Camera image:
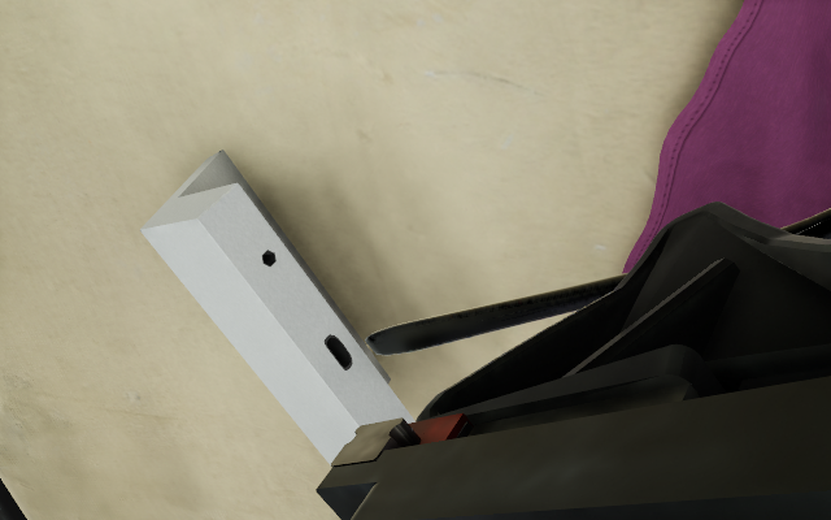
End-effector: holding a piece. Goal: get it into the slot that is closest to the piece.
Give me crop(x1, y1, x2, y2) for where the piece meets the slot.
crop(310, 260, 470, 420)
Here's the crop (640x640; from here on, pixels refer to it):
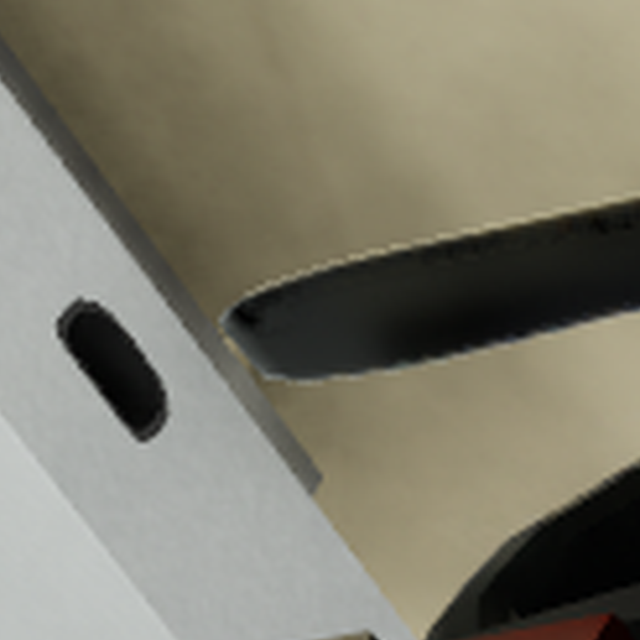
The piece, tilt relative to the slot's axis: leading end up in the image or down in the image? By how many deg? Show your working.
Leading end at [236, 345]
30 mm back along its center line: [492, 280]
If it were straight, that would be at [504, 357]
The difference has a component of 76.2 px up in the image
At about 15.54 px/mm, that's 76.2 / 15.54 = 4.9 mm
Its back end leans asin(4.9 / 30) = 9° that way, so its leading end points down in the image
=> Down, 9°
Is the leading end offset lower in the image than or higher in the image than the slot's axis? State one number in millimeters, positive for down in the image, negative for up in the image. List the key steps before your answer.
Leading end at [236, 345], slot at [116, 366]
Gap along the axis ≈ 4.3 mm
Pushed straight in, it lands at [202, 344]
Its miss has a component of 26.4 px up in the image
Scale that way ≈ 14.1 px/mm
Offset = 26.4 / 14.1 = 1.9 mm
=> -1.9
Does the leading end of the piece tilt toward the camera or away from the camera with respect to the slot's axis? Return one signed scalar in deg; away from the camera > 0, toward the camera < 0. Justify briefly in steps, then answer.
If it were straight, the piece would be seen about 35° from end-on
It's seen about 34° from end-on
Its back end leans 35 - 34 = 1° toward the camera, so its leading end points away from the camera
=> 1
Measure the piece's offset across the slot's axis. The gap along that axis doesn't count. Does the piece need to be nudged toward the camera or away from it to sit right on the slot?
Toward it
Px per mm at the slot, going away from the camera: 11.9
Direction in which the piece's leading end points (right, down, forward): [-0.59, 0.21, 0.78]
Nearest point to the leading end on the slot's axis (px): [150, 368]
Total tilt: 10°
